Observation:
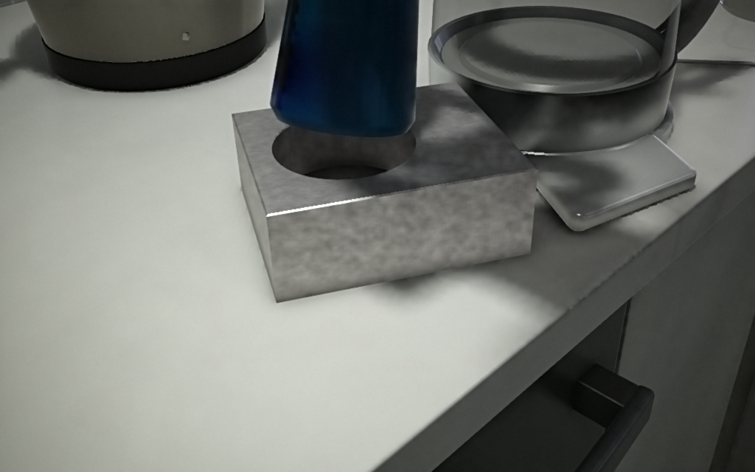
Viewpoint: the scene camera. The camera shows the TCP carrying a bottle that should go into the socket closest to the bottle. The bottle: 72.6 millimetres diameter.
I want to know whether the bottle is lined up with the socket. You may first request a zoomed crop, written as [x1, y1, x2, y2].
[120, 0, 430, 310]
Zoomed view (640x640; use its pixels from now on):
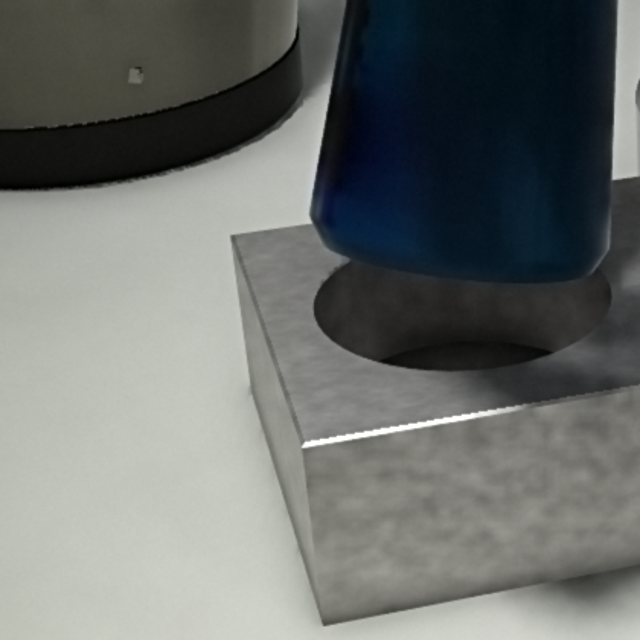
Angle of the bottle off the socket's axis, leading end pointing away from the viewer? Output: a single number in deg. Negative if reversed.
-15
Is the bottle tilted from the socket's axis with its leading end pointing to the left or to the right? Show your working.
Leading end at (457, 252)
50 mm back along its center line: (479, 41)
If it were straight, that would be at (446, 51)
The difference has a component of 34.2 px to the right
At about 4.35 px/mm, that's 34.2 / 4.35 = 7.9 mm
Its back end leans asin(7.9 / 50) = 9° that way, so its leading end points to the left
=> Left
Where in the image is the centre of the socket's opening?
(462, 297)
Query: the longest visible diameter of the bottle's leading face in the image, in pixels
282 px
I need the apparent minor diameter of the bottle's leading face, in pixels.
51 px
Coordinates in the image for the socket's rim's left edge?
(313, 304)
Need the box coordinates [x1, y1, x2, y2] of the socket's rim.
[314, 233, 612, 371]
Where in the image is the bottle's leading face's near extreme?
(465, 281)
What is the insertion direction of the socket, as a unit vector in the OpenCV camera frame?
[0.03, 0.83, 0.56]
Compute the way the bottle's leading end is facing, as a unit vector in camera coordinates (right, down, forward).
[-0.12, 0.94, 0.31]
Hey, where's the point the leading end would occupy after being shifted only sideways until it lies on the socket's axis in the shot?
(460, 252)
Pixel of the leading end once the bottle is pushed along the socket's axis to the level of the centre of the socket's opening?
(460, 297)
